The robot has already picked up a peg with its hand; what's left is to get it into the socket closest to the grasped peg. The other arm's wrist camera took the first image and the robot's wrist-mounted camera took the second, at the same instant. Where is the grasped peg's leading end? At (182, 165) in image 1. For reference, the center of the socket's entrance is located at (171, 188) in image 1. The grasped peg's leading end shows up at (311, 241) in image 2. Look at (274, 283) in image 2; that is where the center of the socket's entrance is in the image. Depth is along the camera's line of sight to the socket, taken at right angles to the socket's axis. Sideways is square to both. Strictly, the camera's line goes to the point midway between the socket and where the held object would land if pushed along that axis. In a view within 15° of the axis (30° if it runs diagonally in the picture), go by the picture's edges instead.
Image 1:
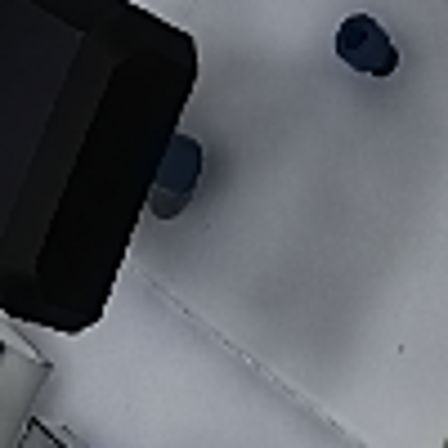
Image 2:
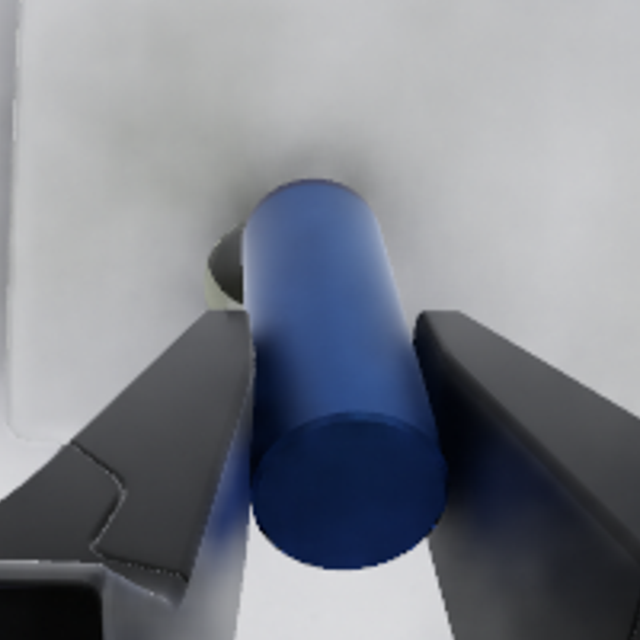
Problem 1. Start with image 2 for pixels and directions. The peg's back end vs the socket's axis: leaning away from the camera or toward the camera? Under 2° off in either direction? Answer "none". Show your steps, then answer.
If it were straight, the peg would be seen about 17° from end-on
It's seen about 25° from end-on
Its back end leans 25 - 17 = 8° away from the camera, so its leading end points toward the camera
So: away
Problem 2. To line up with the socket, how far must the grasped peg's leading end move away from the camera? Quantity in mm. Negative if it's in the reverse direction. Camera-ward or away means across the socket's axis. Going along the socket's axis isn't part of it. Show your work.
Image 2: leading end at (311, 241), socket at (274, 283)
Image 1: leading end at (182, 165), socket at (171, 188)
Let g be the gap along the axis, d the offset away from image 2's camera, and s the offset to the right in image 2
s ≈ 5.1 mm
In image 2 it looks -4.3 mm out along the axis: 0.32 g + 0.95 d - 0.05 s = -4.3
In image 1 it looks 0.3 mm out along the axis: 0.71 g - 0.15 d - 0.69 s = 0.3
Solving: g = 4.2 mm, d = -5.7 mm
So: 5.7
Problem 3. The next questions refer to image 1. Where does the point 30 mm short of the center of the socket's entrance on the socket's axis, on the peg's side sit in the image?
(104, 144)
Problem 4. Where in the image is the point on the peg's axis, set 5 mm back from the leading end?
(170, 161)
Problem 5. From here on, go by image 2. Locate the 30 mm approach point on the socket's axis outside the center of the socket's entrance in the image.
(286, 381)
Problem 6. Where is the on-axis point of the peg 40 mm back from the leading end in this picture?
(342, 436)
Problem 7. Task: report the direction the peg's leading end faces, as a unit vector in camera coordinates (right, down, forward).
[0.02, -0.41, 0.91]
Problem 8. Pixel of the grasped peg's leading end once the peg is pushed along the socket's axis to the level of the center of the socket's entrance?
(309, 231)
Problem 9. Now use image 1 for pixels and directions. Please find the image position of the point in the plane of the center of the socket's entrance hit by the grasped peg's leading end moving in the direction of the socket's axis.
(191, 172)
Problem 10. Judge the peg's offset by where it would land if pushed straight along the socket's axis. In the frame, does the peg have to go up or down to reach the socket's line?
It has to go down in the frame.
